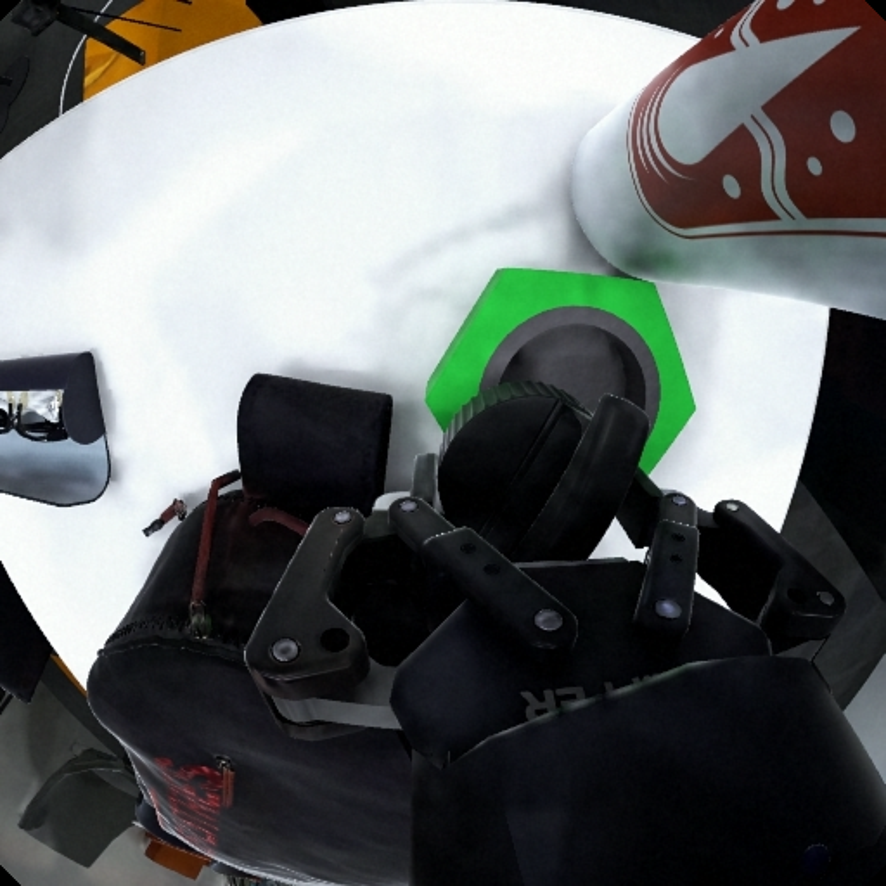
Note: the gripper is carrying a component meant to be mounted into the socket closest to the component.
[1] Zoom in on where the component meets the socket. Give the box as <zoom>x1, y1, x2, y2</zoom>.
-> <zoom>350, 270, 840, 760</zoom>
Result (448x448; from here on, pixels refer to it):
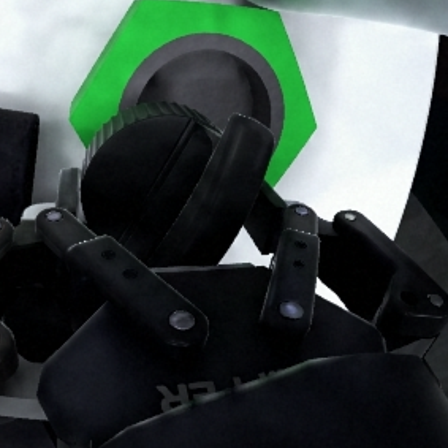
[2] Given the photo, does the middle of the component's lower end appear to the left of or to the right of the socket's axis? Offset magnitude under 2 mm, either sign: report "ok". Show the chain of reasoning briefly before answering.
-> Leading end at [156, 172], socket at [205, 122]
Gap along the axis ≈ 10.4 mm
Pushed straight in, it lands at [152, 163]
Its miss has a component of 50.0 px to the left
Scale that way ≈ 2.01 px/mm
Offset = 50.0 / 2.01 = 24.9 mm
=> Left
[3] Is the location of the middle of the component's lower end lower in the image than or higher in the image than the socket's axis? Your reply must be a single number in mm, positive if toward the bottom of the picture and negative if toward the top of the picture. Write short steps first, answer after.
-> Leading end at [156, 172], socket at [205, 122]
Gap along the axis ≈ 10.4 mm
Pushed straight in, it lands at [152, 163]
Its miss has a component of 41.1 px toward the bottom of the picture
Scale that way ≈ 1.97 px/mm
Offset = 41.1 / 1.97 = 20.9 mm
=> 20.9
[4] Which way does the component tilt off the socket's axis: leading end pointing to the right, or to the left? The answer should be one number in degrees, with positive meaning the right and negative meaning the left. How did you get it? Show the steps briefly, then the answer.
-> Leading end at [156, 172]
50 mm back along its center line: [179, 233]
If it were straight, that would be at [180, 231]
The difference has a component of 0.1 px to the left
At about 2.78 px/mm, that's 0.1 / 2.78 = 0.0 mm
Its tail end leans asin(0.0 / 50) = 0° that way
=> 0
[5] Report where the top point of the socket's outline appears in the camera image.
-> [212, 49]
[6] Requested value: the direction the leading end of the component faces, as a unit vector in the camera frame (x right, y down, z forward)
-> [0.00, -0.39, 0.92]
